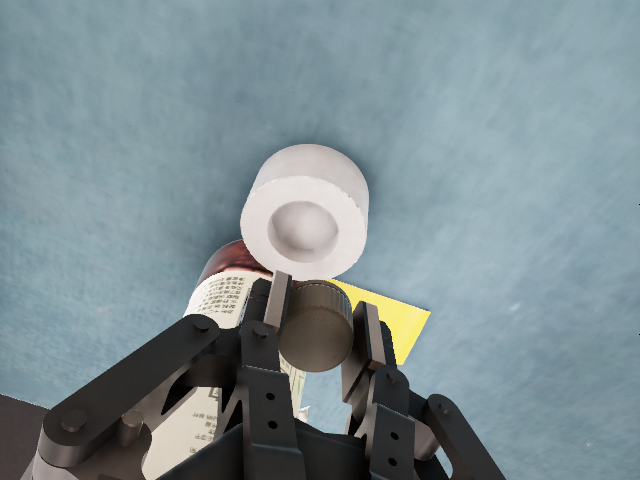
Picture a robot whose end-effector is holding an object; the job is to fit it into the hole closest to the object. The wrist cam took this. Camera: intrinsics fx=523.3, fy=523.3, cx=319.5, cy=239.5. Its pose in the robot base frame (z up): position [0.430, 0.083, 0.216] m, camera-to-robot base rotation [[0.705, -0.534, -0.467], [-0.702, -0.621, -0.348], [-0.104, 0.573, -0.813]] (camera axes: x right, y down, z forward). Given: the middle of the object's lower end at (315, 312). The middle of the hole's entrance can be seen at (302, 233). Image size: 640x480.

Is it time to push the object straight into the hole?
No. Swing the object's tail end 4° left and 11° away from the camera, pivoting on its leading end. Move the object 11.6 mm left and 15.4 mm toward the camera. Then push it straight in.
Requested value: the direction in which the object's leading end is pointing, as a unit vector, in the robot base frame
[-0.19, -0.06, -0.98]
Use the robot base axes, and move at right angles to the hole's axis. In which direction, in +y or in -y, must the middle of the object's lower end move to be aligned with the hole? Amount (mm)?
+y, 18.4 mm
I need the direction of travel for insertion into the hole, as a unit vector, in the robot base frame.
[0.00, 0.00, -1.00]
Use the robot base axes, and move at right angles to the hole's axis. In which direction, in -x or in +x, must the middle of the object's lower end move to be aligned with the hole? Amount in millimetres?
+x, 5.7 mm
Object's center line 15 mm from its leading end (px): (314, 334)
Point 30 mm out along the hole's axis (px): (292, 276)
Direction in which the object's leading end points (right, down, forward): [0.01, -0.42, 0.91]
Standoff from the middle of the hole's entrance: 31.1 mm
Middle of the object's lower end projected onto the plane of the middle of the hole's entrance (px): (323, 265)
